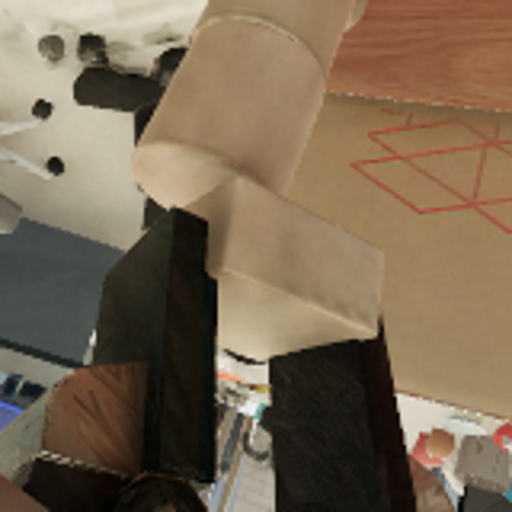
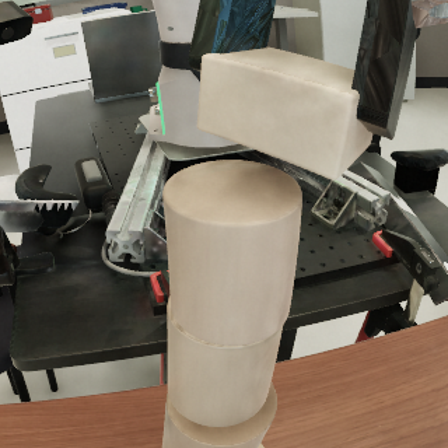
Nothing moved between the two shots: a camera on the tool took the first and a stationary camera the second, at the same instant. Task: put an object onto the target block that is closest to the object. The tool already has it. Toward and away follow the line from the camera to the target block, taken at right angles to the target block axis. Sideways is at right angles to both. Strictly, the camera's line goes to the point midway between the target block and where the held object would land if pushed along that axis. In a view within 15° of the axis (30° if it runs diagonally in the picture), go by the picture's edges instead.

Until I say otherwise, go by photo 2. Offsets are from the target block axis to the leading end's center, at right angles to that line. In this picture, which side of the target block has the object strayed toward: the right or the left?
It has strayed toward the right.
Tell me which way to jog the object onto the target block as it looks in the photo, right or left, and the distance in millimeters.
Left, 12.1 millimeters
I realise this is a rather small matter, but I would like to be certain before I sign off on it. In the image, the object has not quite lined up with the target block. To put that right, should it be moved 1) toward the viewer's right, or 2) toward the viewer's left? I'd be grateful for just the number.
2
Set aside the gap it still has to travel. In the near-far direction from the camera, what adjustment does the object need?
Move it nearer the camera.
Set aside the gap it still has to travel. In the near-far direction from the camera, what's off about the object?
It's too far from the camera.
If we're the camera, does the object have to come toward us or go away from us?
toward us
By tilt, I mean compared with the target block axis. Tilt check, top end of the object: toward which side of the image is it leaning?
Right
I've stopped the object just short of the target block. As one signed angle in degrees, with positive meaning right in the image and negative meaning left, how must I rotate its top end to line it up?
-9°
